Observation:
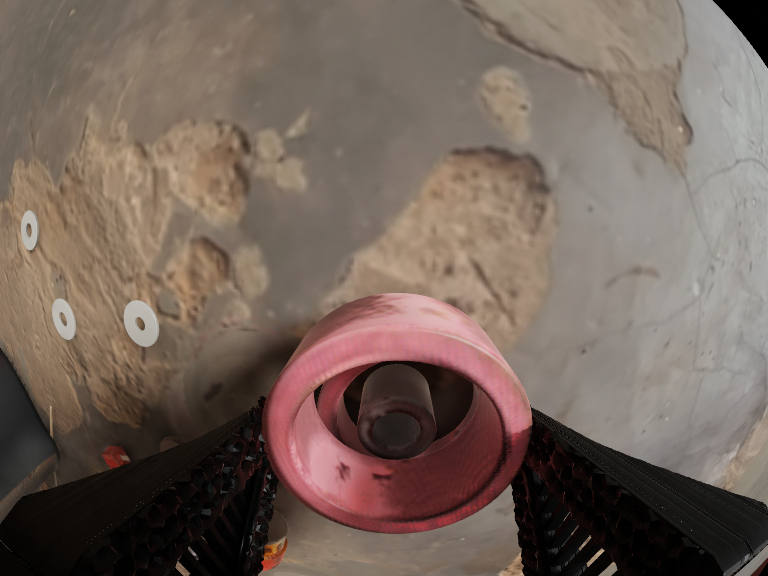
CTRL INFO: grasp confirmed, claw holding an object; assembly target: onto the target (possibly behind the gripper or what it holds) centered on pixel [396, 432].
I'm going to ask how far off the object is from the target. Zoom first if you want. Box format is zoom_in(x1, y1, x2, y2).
zoom_in(200, 220, 520, 540)
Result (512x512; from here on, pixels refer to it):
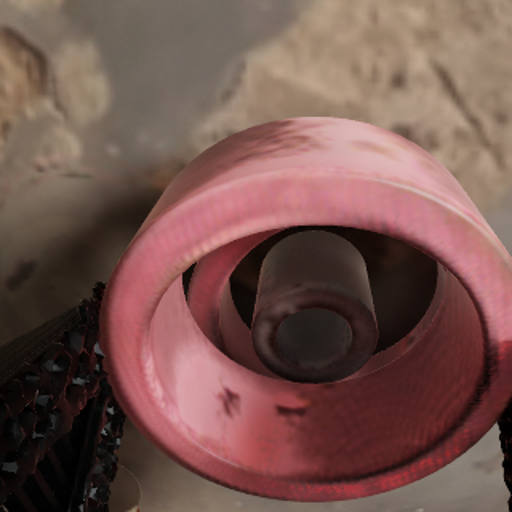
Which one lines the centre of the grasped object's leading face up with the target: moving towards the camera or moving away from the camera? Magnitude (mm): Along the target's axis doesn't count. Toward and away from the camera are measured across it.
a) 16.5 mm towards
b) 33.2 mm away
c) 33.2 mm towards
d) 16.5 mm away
d
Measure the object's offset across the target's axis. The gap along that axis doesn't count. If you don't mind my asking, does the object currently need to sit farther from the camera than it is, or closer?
farther
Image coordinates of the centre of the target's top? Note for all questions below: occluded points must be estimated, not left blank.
(314, 340)
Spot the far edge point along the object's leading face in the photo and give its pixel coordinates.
(315, 407)
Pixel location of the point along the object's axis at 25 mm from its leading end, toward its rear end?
(315, 363)
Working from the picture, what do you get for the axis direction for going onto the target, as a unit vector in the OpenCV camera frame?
[0.02, -0.22, 0.97]
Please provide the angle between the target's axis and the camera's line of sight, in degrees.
37 degrees
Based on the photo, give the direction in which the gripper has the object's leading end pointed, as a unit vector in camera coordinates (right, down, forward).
[0.03, -0.23, 0.97]
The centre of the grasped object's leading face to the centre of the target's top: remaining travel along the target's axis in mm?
2.6 mm
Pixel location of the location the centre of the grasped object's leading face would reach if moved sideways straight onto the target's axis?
(314, 347)
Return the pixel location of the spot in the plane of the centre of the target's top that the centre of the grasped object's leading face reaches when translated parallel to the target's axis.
(314, 277)
